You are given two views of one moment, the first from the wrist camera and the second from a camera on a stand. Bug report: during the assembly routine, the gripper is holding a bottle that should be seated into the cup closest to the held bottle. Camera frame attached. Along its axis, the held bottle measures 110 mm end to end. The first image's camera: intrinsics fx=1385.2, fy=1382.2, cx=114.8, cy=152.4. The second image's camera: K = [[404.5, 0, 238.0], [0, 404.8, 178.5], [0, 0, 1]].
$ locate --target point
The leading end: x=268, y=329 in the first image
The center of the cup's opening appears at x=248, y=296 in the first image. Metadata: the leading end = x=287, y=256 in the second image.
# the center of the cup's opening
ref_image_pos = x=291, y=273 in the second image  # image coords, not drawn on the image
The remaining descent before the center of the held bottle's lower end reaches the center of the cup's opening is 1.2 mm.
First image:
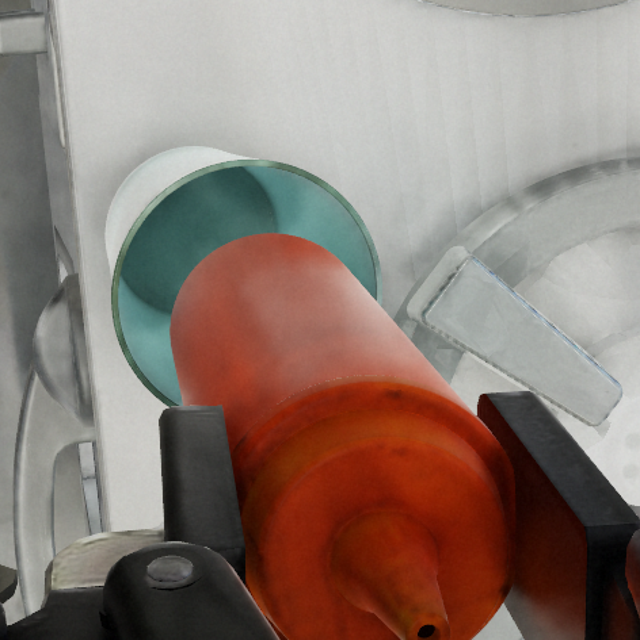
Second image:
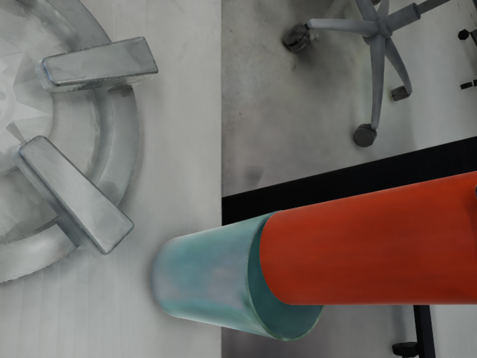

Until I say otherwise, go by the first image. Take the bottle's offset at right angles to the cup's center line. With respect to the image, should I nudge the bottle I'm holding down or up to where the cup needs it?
up
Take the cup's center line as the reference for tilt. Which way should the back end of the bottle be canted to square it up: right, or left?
It should be canted right.
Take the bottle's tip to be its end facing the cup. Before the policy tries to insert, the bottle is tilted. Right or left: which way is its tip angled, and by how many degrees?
Right, 3 degrees
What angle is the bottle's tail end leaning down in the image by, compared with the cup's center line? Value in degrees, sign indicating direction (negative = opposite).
2
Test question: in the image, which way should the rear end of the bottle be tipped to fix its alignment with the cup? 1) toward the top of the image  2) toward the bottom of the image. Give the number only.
1
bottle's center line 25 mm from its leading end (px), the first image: x=290, y=373
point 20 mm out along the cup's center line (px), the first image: x=271, y=322
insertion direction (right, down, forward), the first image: [-0.09, -0.11, 0.99]
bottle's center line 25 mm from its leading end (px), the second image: x=349, y=250
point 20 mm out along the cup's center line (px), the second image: x=337, y=271
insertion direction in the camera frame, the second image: [-0.68, 0.19, 0.70]
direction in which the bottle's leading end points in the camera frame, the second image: [-0.73, 0.21, 0.65]
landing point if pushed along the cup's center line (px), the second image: x=285, y=256
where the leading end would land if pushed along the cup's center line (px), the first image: x=267, y=327
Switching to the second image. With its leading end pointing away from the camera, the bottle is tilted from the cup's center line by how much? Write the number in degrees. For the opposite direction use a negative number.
-4
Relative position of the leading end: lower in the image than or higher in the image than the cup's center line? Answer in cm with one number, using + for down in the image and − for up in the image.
-0.6
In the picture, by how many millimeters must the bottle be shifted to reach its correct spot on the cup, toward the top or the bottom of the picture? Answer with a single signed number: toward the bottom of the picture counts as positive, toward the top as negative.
+6 mm
